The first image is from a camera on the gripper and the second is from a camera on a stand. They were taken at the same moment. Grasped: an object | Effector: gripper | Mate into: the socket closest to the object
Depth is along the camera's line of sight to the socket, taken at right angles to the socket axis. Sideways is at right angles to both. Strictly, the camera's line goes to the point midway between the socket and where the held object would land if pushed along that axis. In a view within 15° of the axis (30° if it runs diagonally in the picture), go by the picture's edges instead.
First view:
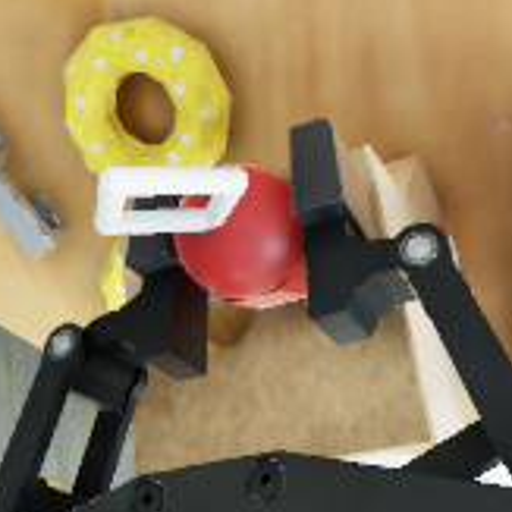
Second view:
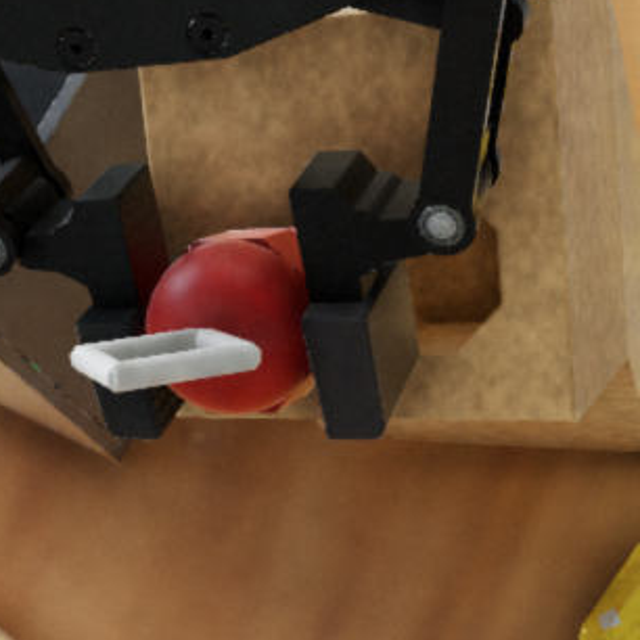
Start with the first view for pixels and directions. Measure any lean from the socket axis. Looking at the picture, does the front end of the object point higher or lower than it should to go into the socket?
higher
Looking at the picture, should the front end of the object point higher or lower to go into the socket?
lower
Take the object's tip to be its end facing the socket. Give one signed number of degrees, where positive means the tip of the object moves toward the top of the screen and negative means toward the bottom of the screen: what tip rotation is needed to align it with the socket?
-4
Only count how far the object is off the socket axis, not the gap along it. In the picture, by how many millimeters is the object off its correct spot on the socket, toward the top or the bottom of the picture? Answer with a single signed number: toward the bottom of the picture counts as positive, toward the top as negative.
-13 mm
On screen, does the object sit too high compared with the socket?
Yes
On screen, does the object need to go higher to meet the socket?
No
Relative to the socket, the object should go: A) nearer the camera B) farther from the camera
B
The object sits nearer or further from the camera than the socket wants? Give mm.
Nearer, 12 mm.
